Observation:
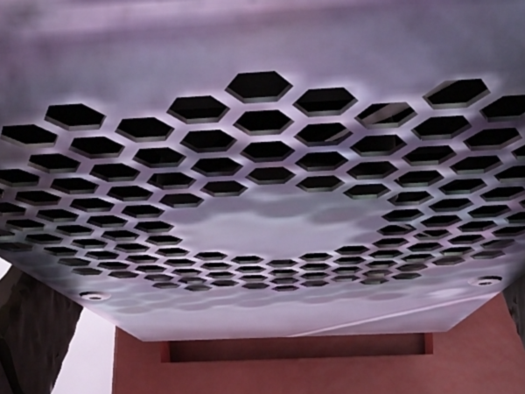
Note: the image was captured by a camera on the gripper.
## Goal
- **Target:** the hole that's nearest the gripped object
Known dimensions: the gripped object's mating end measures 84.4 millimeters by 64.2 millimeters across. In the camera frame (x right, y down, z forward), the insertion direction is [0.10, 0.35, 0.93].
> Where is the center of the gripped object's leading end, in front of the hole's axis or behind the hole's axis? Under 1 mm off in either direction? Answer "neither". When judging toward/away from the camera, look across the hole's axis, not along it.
neither
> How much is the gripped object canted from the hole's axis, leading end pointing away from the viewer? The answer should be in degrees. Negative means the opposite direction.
5
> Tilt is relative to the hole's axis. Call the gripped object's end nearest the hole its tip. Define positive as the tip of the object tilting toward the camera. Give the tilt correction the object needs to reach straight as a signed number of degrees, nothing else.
5
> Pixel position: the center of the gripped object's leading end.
[287, 226]
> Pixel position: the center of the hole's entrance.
[290, 259]
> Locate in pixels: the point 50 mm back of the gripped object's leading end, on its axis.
[281, 155]
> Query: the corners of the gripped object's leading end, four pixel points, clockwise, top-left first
[147, 133], [424, 117], [446, 331], [143, 341]
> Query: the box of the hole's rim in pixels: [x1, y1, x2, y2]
[158, 163, 435, 363]
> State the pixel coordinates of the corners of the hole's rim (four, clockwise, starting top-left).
[164, 177], [413, 163], [435, 354], [158, 363]
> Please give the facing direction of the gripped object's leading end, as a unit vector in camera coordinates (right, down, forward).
[0.09, 0.27, 0.96]
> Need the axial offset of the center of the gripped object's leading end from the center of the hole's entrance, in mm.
27.4 mm
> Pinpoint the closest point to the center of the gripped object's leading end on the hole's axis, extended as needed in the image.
[287, 227]
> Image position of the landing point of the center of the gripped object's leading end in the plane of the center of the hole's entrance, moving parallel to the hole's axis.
[290, 258]
